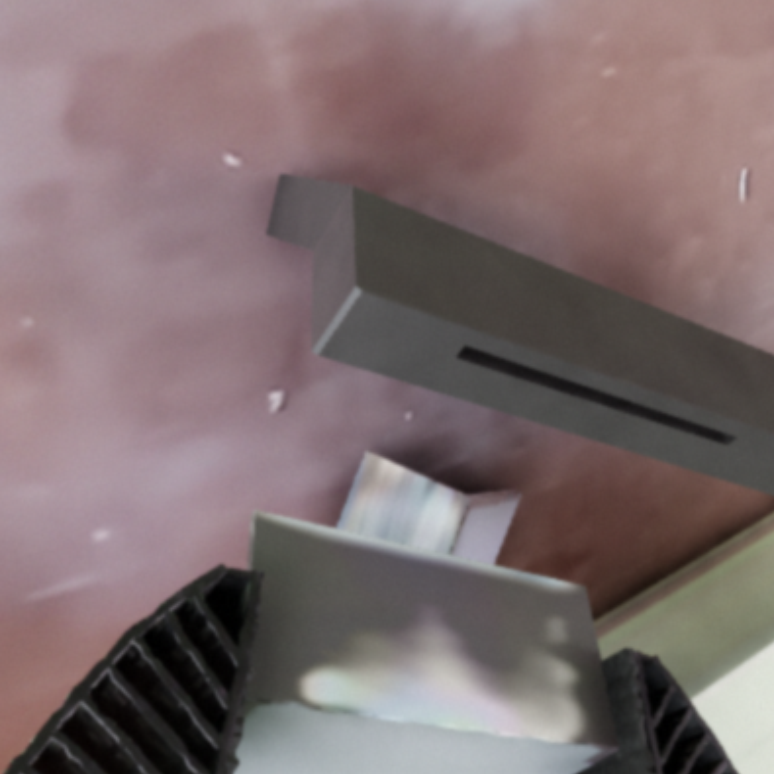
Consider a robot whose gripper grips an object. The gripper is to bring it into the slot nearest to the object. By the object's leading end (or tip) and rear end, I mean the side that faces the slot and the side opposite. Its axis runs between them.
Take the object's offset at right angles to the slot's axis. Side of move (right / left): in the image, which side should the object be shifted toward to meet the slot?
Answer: Right
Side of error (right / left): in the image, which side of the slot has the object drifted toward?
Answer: Left
